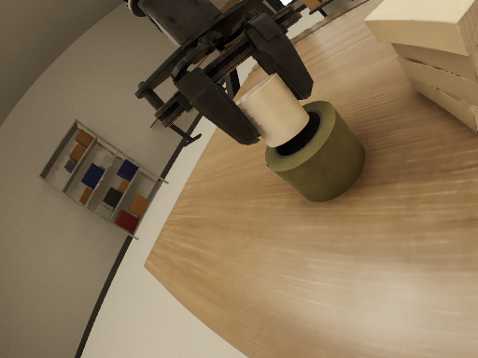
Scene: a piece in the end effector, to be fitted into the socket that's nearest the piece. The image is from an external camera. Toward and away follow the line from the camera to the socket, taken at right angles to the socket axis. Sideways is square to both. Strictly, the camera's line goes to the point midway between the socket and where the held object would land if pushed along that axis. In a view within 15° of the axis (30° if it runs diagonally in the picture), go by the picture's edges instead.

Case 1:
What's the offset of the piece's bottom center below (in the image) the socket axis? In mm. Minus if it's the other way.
2.6
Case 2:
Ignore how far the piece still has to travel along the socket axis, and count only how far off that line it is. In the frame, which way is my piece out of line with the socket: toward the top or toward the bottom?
bottom
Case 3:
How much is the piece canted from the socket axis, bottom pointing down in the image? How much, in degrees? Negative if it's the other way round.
8
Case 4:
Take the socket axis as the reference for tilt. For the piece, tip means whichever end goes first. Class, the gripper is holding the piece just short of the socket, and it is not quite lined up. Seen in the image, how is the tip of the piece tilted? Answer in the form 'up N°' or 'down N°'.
down 8°
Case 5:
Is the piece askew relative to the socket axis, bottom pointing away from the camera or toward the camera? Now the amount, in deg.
toward, 9 deg
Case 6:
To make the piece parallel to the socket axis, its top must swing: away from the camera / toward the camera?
toward
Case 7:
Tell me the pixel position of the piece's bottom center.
[288, 130]
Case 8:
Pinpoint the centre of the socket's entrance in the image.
[297, 133]
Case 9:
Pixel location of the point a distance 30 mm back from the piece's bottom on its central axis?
[256, 90]
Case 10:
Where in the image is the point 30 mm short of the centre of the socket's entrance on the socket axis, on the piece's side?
[261, 98]
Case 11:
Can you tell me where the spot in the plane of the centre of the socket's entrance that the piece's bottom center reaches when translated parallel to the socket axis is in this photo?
[293, 135]
